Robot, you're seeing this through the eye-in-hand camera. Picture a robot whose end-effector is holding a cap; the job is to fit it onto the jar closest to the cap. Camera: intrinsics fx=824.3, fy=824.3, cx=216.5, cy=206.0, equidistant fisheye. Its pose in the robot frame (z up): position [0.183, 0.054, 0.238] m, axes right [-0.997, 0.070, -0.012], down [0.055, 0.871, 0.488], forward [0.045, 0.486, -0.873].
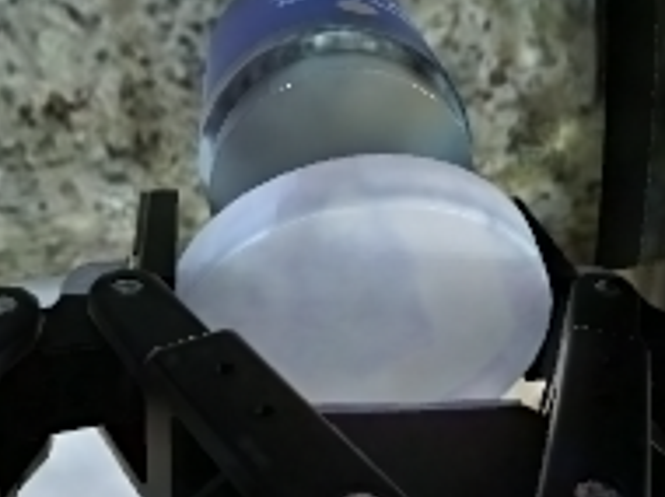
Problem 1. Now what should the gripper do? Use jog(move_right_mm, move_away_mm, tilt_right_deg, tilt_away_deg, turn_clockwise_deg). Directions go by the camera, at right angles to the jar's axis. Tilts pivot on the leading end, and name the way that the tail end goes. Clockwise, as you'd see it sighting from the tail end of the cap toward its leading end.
jog(2.8, 0.0, 1, -10, 0)
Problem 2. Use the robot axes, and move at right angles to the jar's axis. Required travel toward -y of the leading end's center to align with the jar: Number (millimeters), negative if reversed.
0.5
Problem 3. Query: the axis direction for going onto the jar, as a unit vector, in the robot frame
[0.00, 0.00, -1.00]
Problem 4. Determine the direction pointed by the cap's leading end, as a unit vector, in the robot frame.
[0.02, -0.18, -0.98]
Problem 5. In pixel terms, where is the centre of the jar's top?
(344,195)
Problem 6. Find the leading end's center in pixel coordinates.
(355,305)
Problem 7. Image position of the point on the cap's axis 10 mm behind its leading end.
(363,348)
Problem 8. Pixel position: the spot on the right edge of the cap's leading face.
(537,263)
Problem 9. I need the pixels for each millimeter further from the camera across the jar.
4.0
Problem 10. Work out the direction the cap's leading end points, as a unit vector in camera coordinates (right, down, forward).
[-0.02, -0.63, 0.77]
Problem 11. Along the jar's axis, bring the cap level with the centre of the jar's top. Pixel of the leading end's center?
(331,198)
